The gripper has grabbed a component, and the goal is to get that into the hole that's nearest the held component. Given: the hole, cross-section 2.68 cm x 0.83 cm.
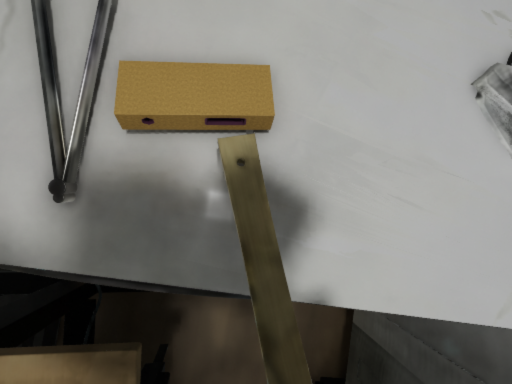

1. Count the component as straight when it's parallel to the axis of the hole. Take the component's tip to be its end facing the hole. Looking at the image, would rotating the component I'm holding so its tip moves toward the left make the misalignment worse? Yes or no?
Yes

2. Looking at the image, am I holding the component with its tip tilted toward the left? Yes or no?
Yes

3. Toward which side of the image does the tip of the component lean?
Left

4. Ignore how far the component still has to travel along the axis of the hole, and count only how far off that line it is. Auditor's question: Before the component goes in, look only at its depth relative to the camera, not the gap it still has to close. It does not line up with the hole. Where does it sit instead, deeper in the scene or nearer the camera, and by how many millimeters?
Nearer the camera, 10.2 mm

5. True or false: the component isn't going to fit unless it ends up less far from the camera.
False

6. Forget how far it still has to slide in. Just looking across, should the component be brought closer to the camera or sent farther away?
farther away

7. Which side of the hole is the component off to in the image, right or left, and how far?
Right, 6.6 mm

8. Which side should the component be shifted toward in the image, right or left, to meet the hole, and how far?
Left, 6.6 mm

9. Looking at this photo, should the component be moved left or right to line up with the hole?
It should be moved left.

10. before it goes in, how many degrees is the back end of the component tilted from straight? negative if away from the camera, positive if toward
+4°
